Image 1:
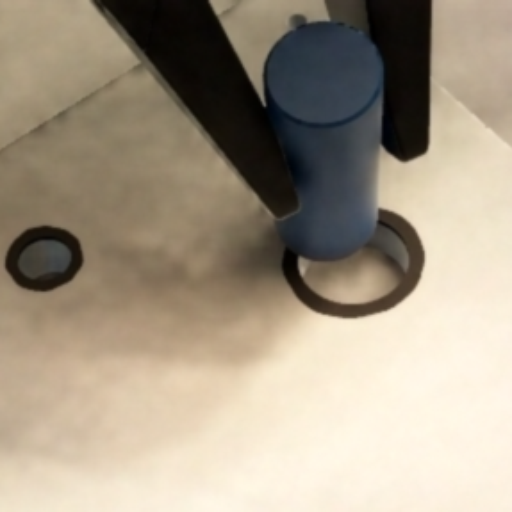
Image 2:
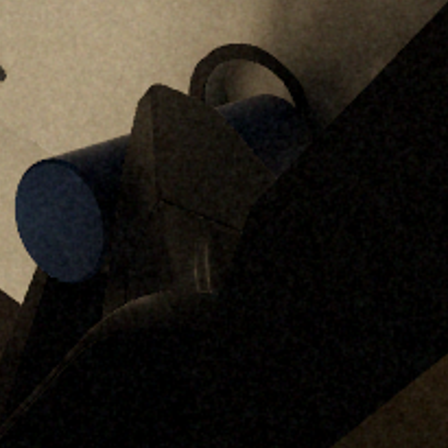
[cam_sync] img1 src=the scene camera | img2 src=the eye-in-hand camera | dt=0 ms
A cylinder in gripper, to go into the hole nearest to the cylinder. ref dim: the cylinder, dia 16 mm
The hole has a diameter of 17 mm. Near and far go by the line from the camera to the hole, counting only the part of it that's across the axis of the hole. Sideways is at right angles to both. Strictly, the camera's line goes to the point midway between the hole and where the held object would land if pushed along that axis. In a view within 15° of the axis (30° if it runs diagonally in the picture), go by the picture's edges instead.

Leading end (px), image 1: (325,215)
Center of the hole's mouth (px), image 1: (353,259)
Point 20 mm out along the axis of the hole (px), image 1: (351,179)
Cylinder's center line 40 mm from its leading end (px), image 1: (323,102)
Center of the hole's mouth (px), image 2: (248,109)
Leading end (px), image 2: (271,143)
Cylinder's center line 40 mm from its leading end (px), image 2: (105,204)
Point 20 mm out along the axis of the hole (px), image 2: (187,163)
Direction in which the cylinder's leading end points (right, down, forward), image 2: [0.59, -0.17, 0.79]
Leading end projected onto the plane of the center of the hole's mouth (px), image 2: (283,132)
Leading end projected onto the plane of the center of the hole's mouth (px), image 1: (326,232)

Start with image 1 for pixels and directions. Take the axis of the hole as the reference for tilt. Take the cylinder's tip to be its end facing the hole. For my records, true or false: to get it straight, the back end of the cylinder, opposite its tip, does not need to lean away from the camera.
False

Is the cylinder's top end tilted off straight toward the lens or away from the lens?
Toward the lens, 14 degrees.

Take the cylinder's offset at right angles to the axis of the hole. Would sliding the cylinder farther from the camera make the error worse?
Yes

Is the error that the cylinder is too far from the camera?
Yes
